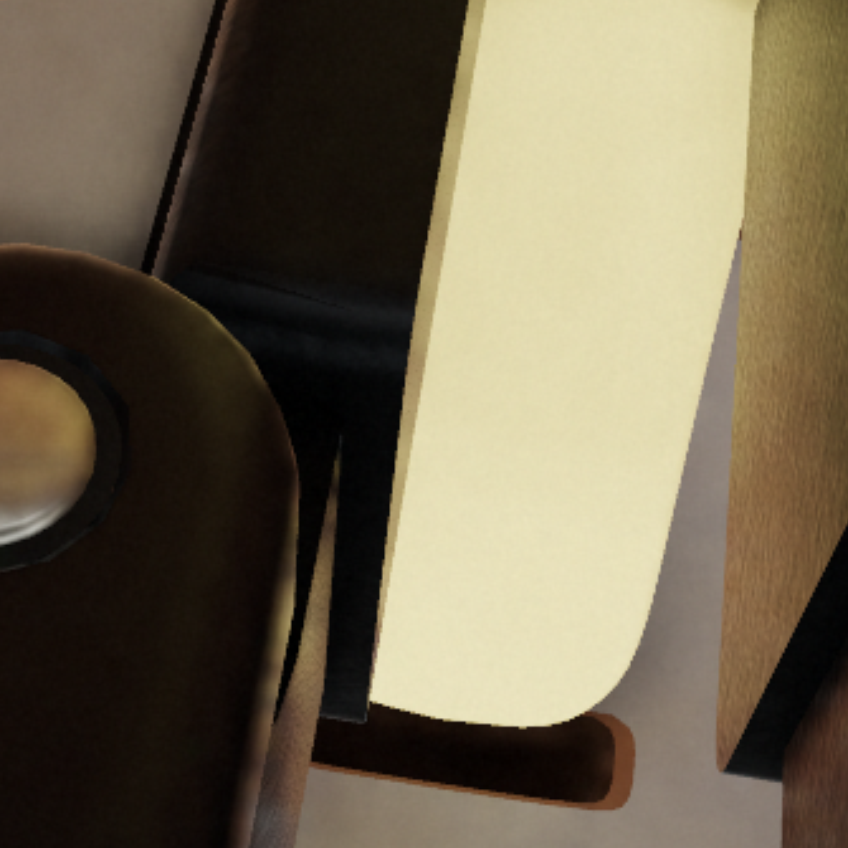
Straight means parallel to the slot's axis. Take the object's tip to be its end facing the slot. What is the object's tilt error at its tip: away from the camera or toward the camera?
The tip is off by 4° toward the camera.
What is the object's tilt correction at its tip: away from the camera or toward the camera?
The tip needs 4° away from the camera.
